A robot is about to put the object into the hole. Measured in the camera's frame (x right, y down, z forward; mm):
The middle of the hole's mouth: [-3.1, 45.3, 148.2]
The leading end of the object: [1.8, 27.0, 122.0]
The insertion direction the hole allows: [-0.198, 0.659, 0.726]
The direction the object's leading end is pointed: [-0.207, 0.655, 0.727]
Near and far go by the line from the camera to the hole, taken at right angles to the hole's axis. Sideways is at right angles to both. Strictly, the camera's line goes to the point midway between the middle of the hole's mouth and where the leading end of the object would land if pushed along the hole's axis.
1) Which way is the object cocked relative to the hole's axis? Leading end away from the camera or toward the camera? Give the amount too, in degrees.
0 degrees
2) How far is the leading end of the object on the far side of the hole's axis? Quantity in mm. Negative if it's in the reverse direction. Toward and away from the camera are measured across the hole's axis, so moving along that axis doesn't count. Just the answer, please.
-4.4
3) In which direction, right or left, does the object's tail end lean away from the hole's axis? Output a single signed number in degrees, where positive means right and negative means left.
1
